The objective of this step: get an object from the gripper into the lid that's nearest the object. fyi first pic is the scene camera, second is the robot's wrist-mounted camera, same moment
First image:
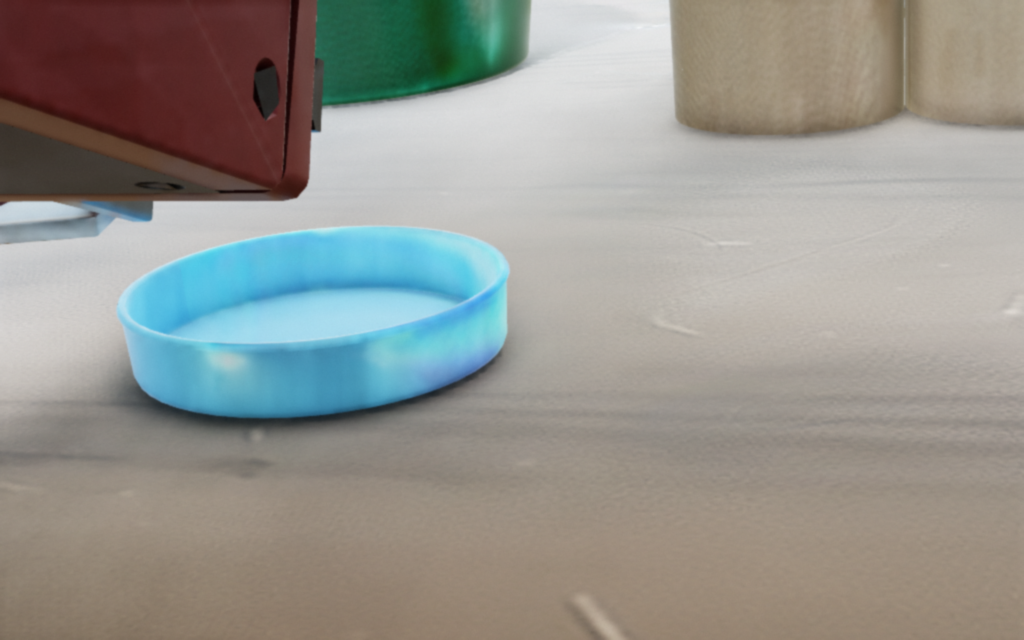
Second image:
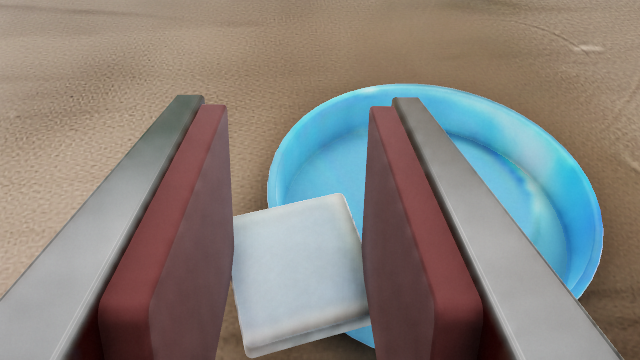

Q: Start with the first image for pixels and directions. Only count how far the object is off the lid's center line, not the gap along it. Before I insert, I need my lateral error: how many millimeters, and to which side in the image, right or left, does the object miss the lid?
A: 40 mm, left

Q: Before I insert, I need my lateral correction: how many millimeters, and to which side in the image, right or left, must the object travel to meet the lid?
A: 40 mm, right

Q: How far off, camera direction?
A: 16 mm too close to the camera.
